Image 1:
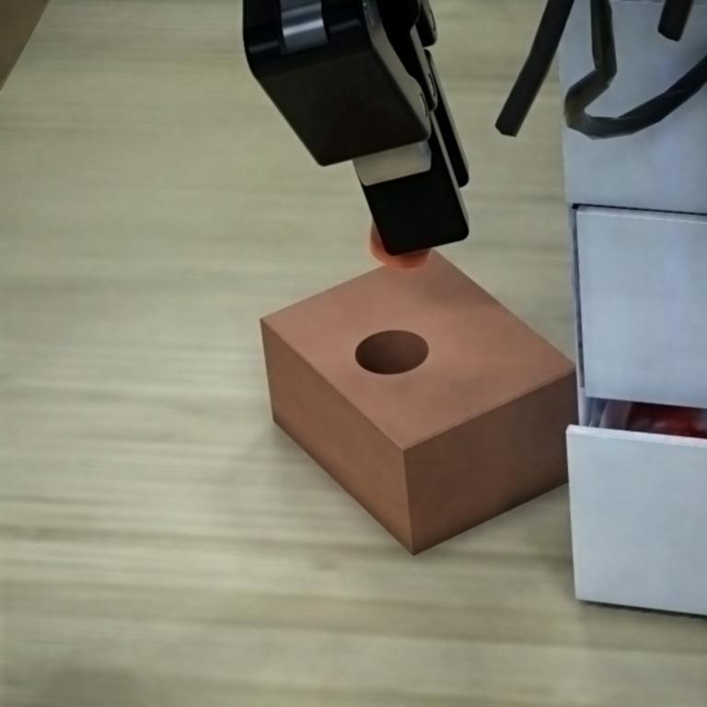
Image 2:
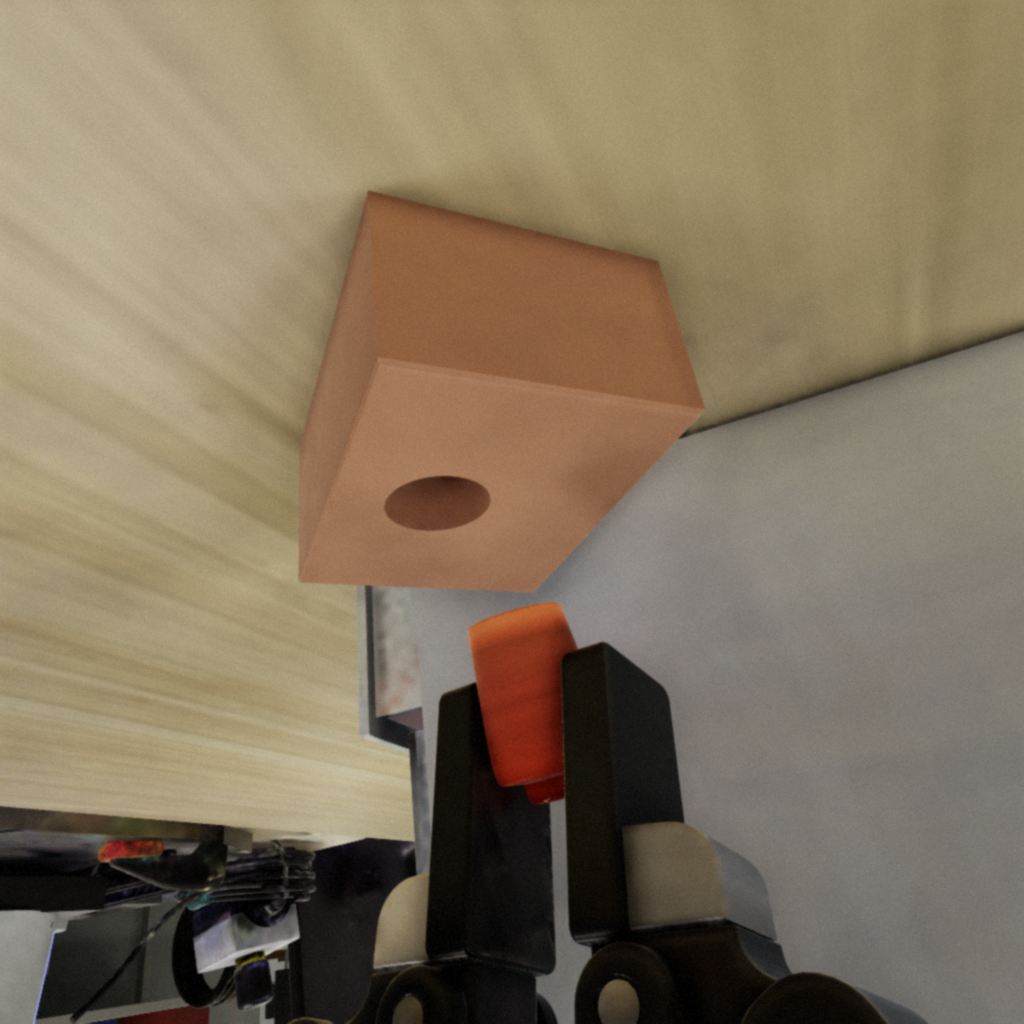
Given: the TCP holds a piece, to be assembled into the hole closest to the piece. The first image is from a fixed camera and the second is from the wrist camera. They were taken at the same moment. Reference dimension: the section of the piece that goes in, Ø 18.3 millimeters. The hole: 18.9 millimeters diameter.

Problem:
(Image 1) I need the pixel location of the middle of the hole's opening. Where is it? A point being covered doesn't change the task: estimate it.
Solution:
(391, 352)
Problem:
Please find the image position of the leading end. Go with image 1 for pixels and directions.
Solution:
(399, 251)
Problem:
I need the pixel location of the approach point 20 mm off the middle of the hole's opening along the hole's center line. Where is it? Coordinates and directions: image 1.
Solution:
(385, 288)
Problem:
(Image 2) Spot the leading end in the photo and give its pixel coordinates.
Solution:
(513, 617)
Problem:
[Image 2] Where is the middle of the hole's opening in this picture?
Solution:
(437, 504)
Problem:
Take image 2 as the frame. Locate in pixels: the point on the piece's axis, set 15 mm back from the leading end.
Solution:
(540, 709)
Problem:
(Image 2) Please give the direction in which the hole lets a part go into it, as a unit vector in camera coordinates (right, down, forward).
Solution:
[-0.13, -0.86, 0.49]
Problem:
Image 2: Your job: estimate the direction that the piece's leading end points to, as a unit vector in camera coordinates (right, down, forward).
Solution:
[-0.27, -0.92, 0.28]
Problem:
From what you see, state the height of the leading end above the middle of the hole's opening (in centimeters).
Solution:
2.41 cm
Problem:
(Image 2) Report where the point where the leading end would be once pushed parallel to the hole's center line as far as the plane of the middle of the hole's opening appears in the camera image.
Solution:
(495, 489)
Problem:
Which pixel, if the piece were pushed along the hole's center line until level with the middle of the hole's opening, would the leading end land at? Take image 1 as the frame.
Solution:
(406, 327)
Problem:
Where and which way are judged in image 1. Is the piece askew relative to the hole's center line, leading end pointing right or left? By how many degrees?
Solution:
Left, 14.8°
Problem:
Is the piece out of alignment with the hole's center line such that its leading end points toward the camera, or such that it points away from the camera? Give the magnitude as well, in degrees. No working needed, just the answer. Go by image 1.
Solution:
Away, 1.0°
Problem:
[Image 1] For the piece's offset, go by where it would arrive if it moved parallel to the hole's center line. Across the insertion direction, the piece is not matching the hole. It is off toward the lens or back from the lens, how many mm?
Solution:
Back from the lens, 10.0 mm.
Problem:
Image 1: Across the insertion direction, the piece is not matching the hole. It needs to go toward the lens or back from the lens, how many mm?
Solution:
Toward the lens, 10.0 mm.
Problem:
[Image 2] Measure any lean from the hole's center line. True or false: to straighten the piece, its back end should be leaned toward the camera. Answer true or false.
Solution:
true
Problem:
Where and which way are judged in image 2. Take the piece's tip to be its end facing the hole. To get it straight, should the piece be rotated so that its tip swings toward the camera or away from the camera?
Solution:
Away from the camera
